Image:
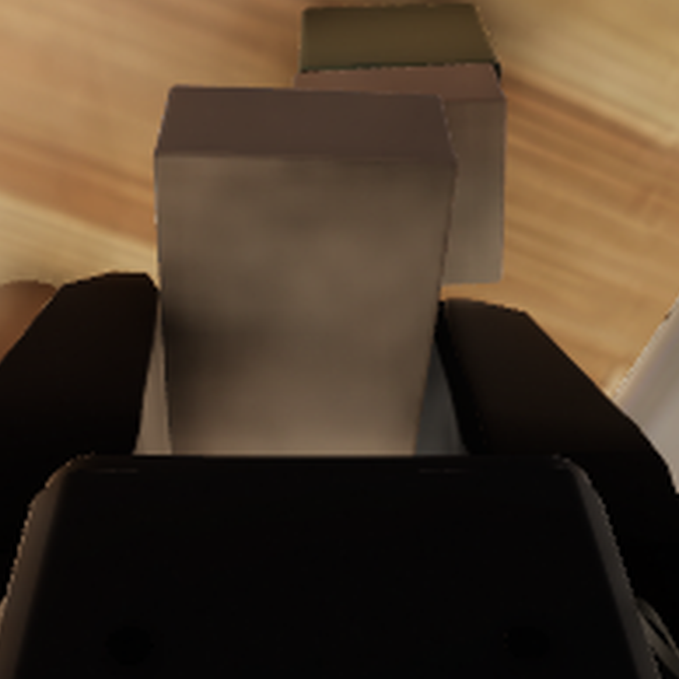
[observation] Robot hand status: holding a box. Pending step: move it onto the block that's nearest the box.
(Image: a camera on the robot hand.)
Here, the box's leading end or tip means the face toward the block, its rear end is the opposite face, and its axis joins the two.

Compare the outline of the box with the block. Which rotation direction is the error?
Clockwise

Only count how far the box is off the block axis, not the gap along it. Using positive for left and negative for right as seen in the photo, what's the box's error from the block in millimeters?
+14.5 mm

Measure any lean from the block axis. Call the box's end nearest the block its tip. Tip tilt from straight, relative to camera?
5° toward the camera.

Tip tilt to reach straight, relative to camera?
5° away from the camera.
